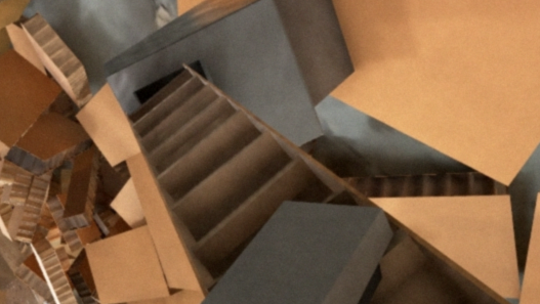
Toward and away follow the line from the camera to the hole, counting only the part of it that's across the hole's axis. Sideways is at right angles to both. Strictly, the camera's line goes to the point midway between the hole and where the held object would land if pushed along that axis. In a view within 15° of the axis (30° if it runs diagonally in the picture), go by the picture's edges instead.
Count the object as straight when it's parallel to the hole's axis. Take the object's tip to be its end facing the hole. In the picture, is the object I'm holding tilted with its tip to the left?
Yes

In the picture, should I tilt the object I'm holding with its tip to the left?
No

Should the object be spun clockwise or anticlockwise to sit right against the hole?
clockwise

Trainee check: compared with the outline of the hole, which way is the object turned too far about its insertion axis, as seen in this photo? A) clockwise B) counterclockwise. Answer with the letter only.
B

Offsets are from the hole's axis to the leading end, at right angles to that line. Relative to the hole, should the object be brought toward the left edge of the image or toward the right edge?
It should be brought toward the right edge.

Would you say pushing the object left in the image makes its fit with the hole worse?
Yes

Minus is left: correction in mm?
3.2 mm
